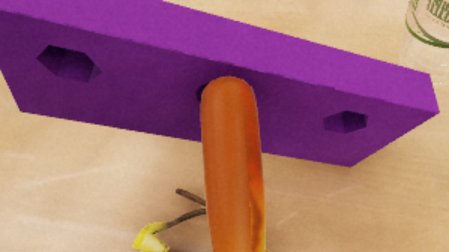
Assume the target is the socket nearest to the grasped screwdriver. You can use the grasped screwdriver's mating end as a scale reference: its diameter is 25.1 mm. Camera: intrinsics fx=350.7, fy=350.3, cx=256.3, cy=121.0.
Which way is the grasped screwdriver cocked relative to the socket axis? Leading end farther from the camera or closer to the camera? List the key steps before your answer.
If it were straight, the grasped screwdriver would be seen about 54° from end-on
It's seen about 71° from end-on
Its back end leans 71 - 54 = 17° farther from the camera, so its leading end points closer to the camera
=> Closer
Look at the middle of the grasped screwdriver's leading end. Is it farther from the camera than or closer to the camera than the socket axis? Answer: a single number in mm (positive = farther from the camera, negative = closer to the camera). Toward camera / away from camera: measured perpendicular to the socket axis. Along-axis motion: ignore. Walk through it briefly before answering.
Leading end at (227, 78), socket at (223, 97)
Gap along the axis ≈ 1.9 mm
Pushed straight in, it lands at (227, 75)
Its miss has a component of 22.0 px closer to the camera
Scale that way ≈ 1.18 px/mm
Offset = 22.0 / 1.18 = 18.6 mm
=> -18.6
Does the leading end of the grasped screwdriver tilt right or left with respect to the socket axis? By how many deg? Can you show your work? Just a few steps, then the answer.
Leading end at (227, 78)
50 mm back along its center line: (233, 191)
If it were straight, that would be at (218, 185)
The difference has a component of 16.5 px right
At about 2.49 px/mm, that's 16.5 / 2.49 = 6.6 mm
Its back end leans asin(6.6 / 50) = 8° that way, so its leading end points left
=> 8 deg left
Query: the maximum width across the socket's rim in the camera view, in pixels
55
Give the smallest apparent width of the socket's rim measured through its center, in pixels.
30
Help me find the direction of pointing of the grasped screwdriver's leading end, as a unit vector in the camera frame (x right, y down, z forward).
[-0.07, -0.98, 0.21]
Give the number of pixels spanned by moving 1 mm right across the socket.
2.0
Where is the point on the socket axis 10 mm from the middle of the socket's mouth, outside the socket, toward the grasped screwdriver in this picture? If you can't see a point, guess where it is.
(221, 114)
